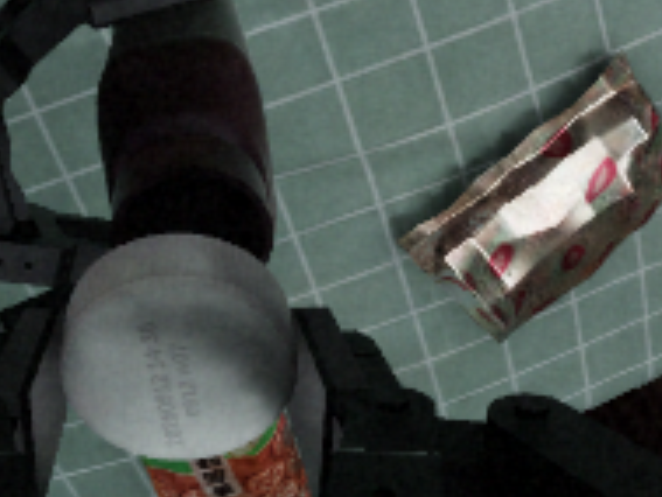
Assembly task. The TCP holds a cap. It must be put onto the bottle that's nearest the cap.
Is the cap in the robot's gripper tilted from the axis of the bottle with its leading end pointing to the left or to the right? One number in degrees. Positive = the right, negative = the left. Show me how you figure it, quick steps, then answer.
Leading end at [178, 327]
10 mm back along its center line: [178, 361]
If it were straight, that would be at [179, 360]
The difference has a component of 1.3 px to the left
At about 5.73 px/mm, that's 1.3 / 5.73 = 0.2 mm
Its back end leans asin(0.2 / 10) = 1° that way, so its leading end points to the right
Answer: 1
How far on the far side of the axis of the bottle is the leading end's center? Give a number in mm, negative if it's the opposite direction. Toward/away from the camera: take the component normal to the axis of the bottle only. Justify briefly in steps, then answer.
Leading end at [178, 327], bottle at [191, 240]
Gap along the axis ≈ 26.6 mm
Pushed straight on, it lands at [176, 254]
Its miss has a component of 12.8 px further from the camera
Scale that way ≈ 4.04 px/mm
Offset = 12.8 / 4.04 = 3.2 mm
Answer: 3.2
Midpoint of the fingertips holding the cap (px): [176, 369]
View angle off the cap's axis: 37 degrees
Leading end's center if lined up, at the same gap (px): [196, 312]
